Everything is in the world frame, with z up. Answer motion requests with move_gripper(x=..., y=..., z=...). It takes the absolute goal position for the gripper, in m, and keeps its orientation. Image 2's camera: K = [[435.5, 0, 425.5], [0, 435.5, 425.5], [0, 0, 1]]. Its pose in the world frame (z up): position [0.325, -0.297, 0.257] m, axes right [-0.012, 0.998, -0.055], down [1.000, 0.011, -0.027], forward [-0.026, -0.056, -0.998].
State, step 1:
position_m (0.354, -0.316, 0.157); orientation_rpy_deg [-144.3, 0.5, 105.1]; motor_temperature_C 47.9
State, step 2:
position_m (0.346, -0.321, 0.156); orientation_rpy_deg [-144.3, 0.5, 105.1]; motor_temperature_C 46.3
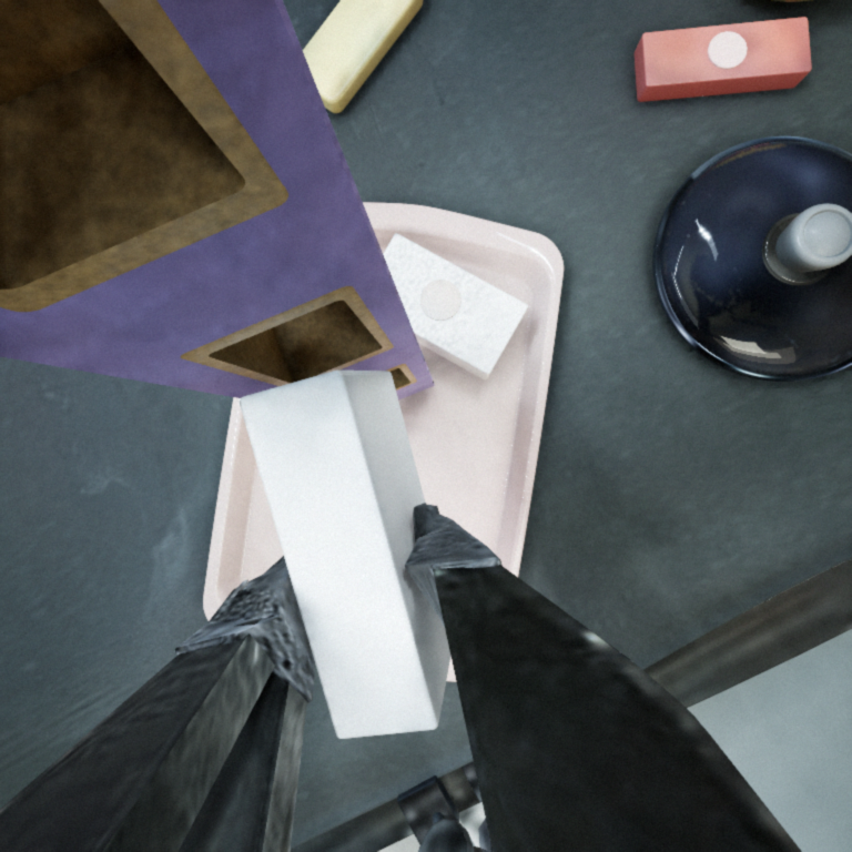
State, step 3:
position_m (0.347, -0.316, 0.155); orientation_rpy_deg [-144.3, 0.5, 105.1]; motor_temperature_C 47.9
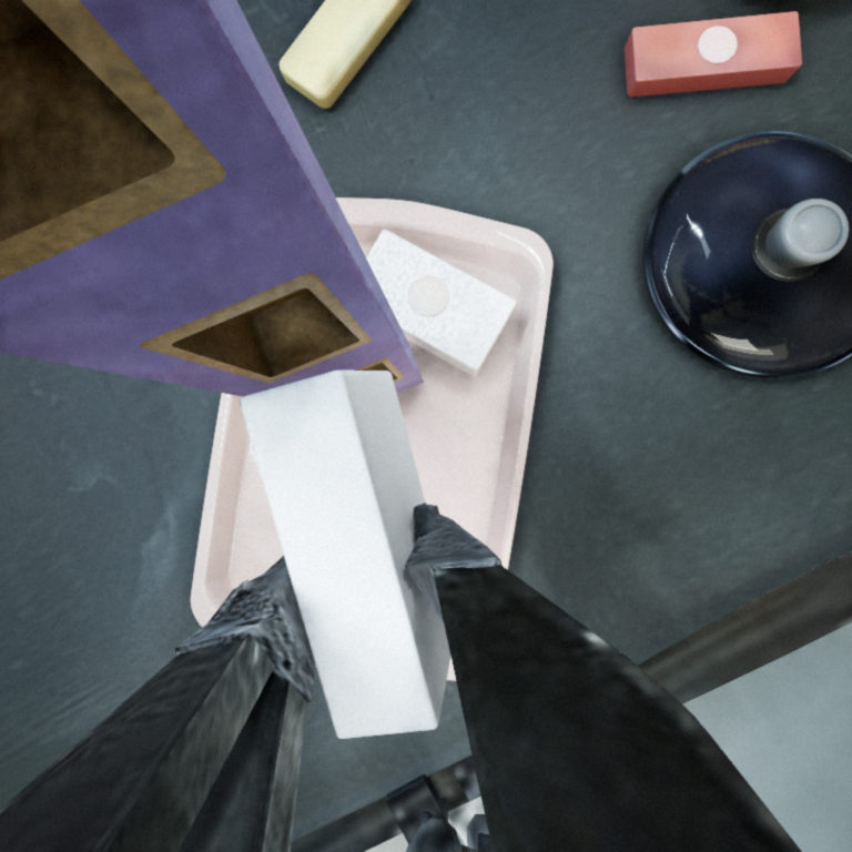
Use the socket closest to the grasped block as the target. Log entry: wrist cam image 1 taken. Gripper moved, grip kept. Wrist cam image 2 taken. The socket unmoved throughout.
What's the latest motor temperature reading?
47.9 C
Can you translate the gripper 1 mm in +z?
move_gripper(x=0.347, y=-0.316, z=0.156)
